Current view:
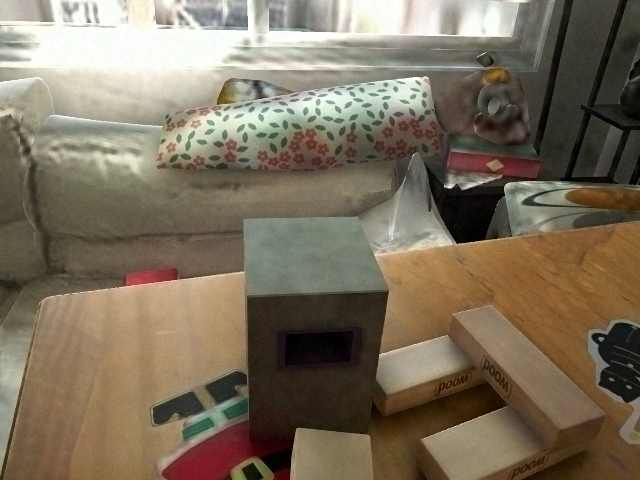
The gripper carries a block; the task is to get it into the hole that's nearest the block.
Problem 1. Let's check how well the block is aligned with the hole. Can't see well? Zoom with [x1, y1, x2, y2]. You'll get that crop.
[220, 250, 450, 480]
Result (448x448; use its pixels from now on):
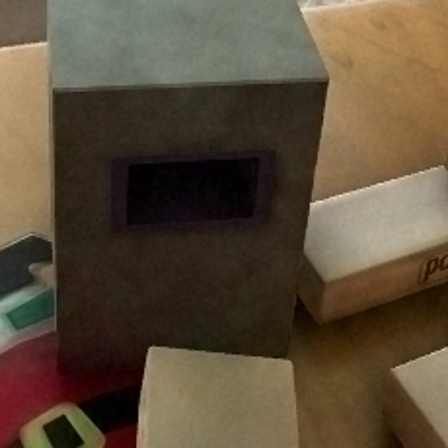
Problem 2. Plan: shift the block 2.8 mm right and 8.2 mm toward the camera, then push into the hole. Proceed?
Not yet. Swing the block's tail end 9 degrees right, pivoting on its leading end. Roll it 5 degrees counterclockwise, as seen from its tail end. Then make that move, and slide it straight in.
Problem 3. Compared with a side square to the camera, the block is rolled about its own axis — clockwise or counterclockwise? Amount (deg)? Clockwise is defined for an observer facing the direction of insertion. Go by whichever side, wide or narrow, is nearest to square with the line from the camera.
clockwise, 9 degrees
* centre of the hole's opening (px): (192, 191)
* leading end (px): (214, 378)
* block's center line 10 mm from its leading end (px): (215, 430)
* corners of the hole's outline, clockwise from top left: (128, 164), (260, 157), (253, 217), (126, 225)
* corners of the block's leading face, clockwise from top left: (148, 343), (293, 358), (277, 412), (139, 398)
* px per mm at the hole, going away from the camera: 3.7
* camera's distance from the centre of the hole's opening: 20.9 cm
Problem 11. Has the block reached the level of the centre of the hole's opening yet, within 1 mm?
no
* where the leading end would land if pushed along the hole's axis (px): (185, 224)
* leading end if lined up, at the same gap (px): (224, 344)
